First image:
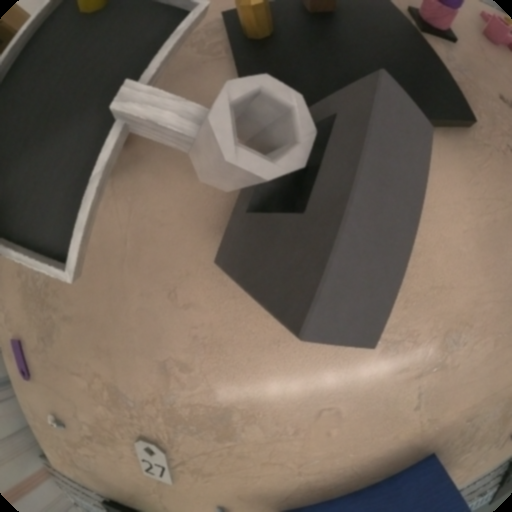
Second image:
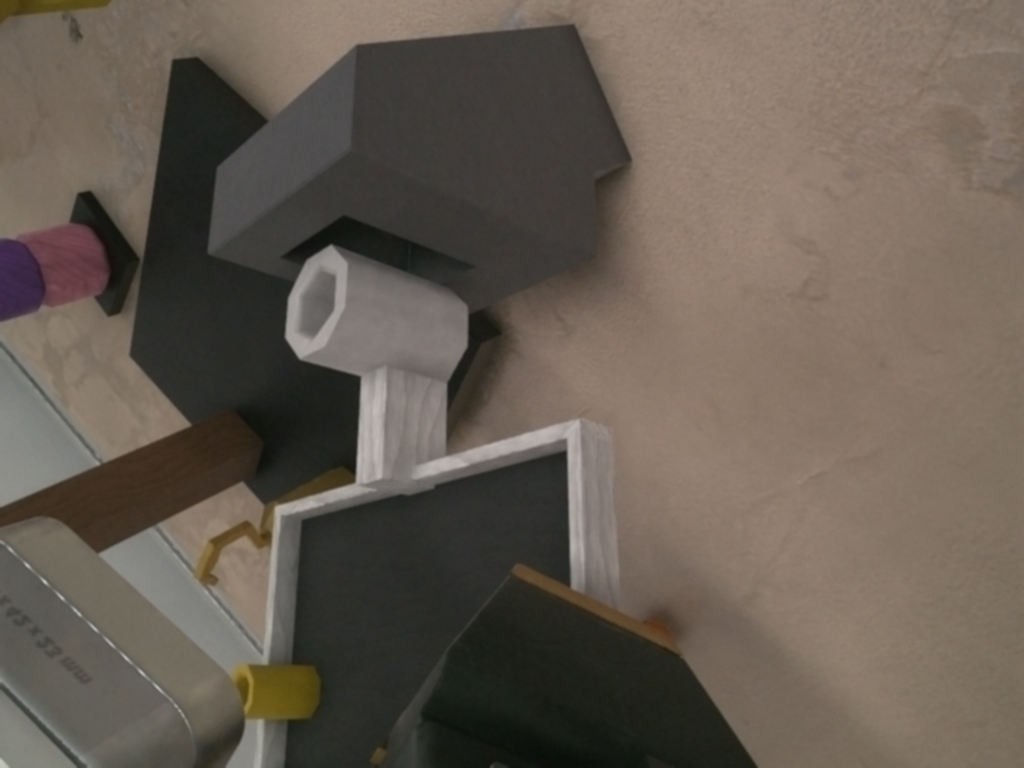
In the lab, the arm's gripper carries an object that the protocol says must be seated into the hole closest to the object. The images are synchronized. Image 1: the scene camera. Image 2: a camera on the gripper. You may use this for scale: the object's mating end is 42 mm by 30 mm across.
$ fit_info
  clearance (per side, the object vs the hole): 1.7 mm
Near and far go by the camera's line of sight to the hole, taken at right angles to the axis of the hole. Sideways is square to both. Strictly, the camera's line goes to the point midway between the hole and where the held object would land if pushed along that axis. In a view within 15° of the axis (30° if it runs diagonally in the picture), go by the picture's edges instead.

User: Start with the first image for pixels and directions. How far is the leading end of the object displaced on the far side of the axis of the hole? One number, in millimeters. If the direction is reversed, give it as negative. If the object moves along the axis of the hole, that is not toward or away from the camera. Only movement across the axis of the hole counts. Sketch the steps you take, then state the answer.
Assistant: The first image: leading end at (278, 160), hole at (283, 169)
The second image: leading end at (380, 274), hole at (378, 262)
Let g be the gap along the axis, d the offset away from the first image's camera, and s the offset downward in the first image
s ≈ -2.1 mm
In the first image it looks 3.1 mm out along the axis: 0.93 g + 0.37 d = 3.1
In the second image it looks 0.7 mm across the axis (right is positive): 0.56 d + 0.83 s = 0.7
Solving: g = 1.6 mm, d = 4.4 mm
So: 4.4

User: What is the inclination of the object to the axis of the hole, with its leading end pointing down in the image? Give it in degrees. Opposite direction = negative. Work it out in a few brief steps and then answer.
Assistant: Leading end at (278, 160)
50 mm back along its center line: (148, 103)
If it were straight, that would be at (149, 103)
The difference has a component of 0.6 px down in the image
At about 2.99 px/mm, that's 0.6 / 2.99 = 0.2 mm
Its back end leans asin(0.2 / 50) = 0° that way
So: 0
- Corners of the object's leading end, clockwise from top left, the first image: (263, 154), (319, 127), (304, 171), (251, 184)
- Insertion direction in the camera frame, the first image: [0.86, 0.31, 0.40]
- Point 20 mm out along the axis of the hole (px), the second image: (375, 326)
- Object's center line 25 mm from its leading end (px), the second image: (377, 354)
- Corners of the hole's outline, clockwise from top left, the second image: (279, 257), (343, 214), (476, 266), (407, 300)
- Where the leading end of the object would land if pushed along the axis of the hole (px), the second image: (380, 269)
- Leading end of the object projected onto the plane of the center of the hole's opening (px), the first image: (282, 162)
